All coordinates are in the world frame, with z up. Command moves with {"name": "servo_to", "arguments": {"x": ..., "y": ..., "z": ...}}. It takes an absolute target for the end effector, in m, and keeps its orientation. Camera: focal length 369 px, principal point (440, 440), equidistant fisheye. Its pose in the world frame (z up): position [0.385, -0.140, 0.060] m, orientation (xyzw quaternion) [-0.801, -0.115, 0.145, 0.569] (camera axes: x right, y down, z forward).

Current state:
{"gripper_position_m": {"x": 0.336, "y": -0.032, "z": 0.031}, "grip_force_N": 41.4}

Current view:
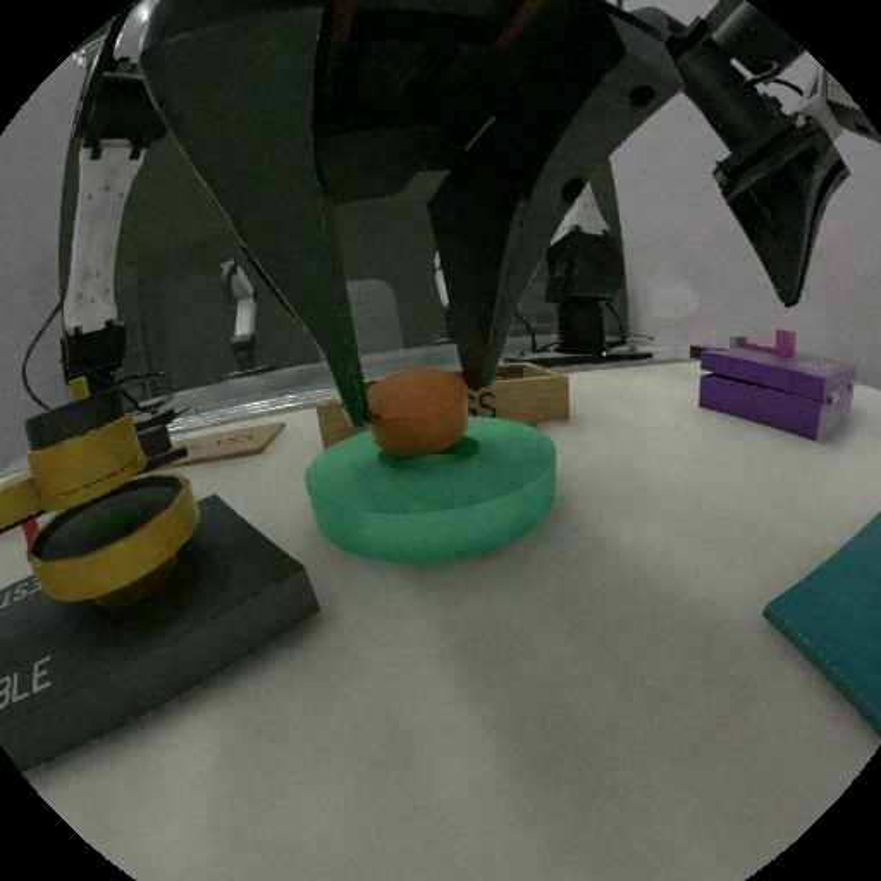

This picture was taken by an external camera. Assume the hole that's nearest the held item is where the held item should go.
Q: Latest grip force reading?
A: 41.4 N

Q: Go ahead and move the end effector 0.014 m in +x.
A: {"name": "servo_to", "arguments": {"x": 0.350, "y": -0.032, "z": 0.031}}
